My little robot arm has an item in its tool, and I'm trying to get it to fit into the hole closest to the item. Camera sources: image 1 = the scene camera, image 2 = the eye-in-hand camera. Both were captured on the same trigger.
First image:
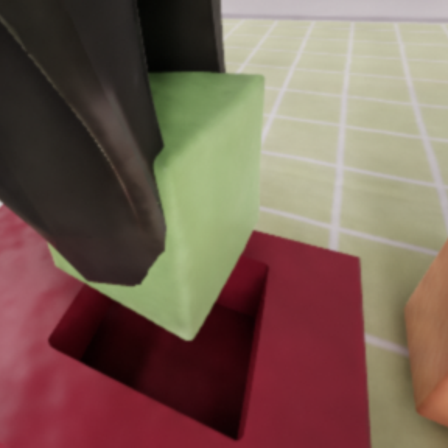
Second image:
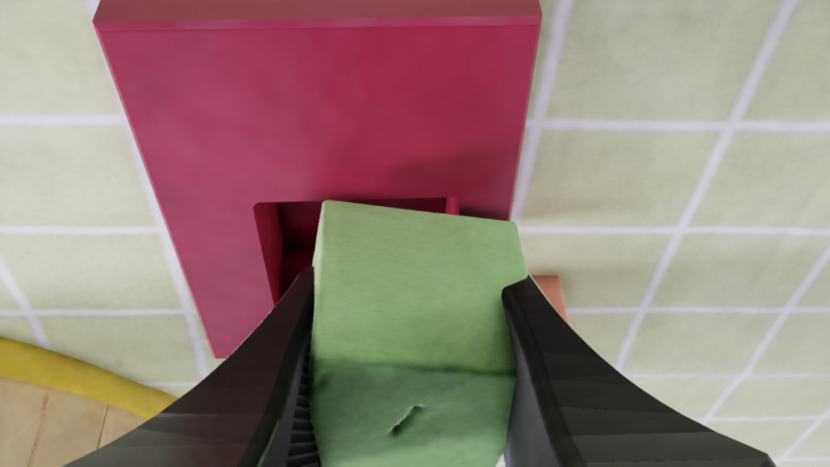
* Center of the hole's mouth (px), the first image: (167, 300)
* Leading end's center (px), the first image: (158, 241)
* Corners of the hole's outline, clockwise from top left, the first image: (126, 221), (274, 263), (241, 443), (42, 343)
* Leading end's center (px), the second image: (404, 275)
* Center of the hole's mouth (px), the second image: (360, 262)
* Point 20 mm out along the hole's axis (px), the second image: (359, 347)
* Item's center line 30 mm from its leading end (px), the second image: (406, 410)
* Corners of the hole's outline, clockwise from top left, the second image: (250, 201), (460, 197), (451, 313), (276, 317)
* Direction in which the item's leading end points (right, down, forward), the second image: [-0.02, -0.70, 0.71]
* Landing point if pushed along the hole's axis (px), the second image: (403, 245)
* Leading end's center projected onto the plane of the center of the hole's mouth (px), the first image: (158, 264)
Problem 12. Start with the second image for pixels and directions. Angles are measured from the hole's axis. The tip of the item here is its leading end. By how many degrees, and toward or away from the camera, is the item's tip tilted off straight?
5.1 degrees, away from the camera.
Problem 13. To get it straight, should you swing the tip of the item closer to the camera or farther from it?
closer
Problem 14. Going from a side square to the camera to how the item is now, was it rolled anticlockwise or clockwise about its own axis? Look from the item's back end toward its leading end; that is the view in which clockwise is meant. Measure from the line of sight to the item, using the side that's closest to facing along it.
Clockwise
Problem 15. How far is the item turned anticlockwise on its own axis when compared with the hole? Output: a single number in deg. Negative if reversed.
-10.9
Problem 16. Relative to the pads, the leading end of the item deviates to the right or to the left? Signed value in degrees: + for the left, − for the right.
0.1
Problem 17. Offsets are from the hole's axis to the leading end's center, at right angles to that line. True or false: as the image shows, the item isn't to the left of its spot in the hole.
True
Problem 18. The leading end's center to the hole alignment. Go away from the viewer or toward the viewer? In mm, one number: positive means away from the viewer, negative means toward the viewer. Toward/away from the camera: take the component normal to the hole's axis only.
5.5
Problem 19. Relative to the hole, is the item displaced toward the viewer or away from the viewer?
Toward the viewer
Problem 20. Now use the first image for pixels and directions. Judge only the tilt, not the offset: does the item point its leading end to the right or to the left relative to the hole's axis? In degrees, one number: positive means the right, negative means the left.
5.1
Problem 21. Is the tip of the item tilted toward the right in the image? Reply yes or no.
yes
